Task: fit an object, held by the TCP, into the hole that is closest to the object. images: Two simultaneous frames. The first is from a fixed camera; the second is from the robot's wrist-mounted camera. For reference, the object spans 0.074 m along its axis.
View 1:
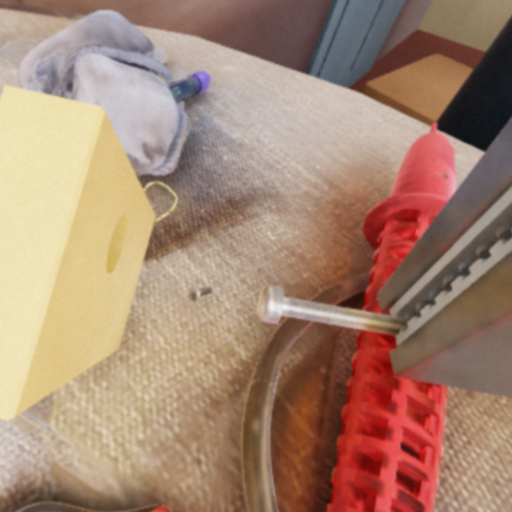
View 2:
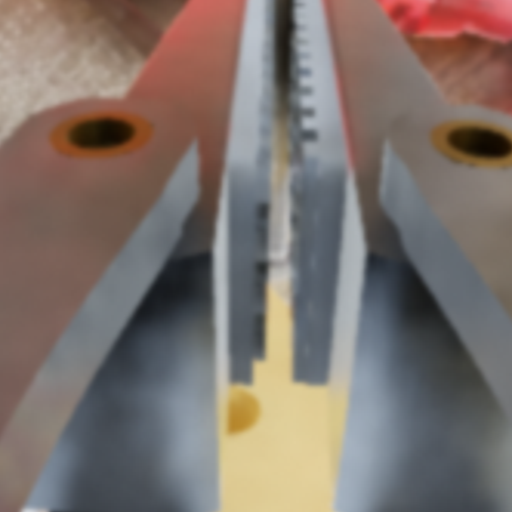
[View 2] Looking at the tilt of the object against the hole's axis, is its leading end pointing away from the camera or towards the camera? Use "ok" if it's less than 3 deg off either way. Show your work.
If it were straight, the object would be seen about 55° from end-on
It's seen about 55° from end-on
Its rear end leans 55 - 55 = 0°
Answer: ok

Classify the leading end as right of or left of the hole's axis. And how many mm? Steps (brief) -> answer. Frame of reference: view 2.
Leading end at (275, 273), hole at (226, 409)
Gap along the axis ≈ 30.8 mm
Pushed straight in, it lands at (252, 411)
Its miss has a component of 26.4 px right
Scale that way ≈ 5.57 px/mm
Offset = 26.4 / 5.57 = 4.7 mm
Answer: Right, 4.7 mm

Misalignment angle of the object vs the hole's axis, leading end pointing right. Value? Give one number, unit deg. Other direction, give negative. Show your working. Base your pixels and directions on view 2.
Leading end at (275, 273)
30 mm back along its center line: (280, 94)
If it were straight, that would be at (303, 95)
The difference has a component of 22.3 px left
At about 7.27 px/mm, that's 22.3 / 7.27 = 3.1 mm
Its rear end leans asin(3.1 / 30) = 6° that way, so its leading end points right
Answer: 6
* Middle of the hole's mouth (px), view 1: (117, 244)
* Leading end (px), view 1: (260, 302)
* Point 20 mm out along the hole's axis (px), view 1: (210, 268)
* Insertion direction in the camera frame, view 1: [-0.96, -0.25, 0.12]
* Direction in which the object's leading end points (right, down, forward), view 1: [-0.98, -0.17, 0.06]
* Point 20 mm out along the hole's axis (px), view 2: (237, 323)
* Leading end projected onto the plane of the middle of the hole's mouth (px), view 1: (109, 261)

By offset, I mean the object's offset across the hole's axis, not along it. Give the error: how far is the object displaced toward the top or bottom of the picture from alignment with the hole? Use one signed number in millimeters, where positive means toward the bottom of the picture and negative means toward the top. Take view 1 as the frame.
+3.9 mm

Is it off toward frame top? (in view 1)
No
